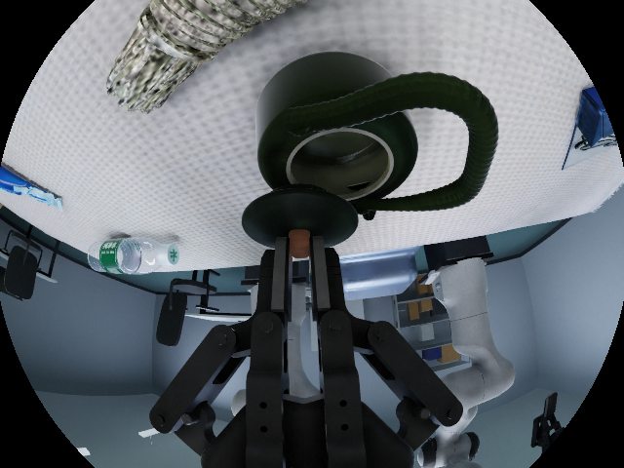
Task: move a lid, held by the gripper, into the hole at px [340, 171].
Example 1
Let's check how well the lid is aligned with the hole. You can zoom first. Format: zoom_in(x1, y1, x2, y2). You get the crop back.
zoom_in(220, 50, 510, 340)
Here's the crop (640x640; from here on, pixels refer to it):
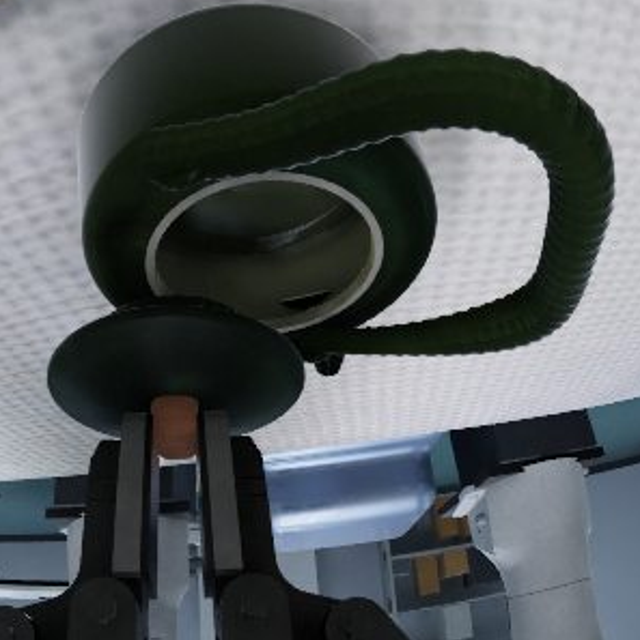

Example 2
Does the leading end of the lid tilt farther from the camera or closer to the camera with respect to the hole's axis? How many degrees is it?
1 degree farther

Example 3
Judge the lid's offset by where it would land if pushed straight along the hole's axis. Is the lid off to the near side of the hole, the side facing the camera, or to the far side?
far

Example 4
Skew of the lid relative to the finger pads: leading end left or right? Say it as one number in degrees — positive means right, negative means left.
0

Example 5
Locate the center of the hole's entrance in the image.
(266, 268)

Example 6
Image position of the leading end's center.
(175, 348)

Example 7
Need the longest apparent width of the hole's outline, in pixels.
221

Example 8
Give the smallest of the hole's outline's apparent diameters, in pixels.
147

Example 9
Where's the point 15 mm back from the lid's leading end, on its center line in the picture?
(176, 401)

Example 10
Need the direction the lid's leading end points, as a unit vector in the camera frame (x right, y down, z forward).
[-0.03, -0.89, 0.46]

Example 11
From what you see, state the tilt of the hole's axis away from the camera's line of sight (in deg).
48

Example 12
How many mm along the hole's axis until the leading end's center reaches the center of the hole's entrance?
11.0 mm

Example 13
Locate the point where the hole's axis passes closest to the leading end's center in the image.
(271, 304)

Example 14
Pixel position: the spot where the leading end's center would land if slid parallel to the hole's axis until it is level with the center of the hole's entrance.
(175, 313)
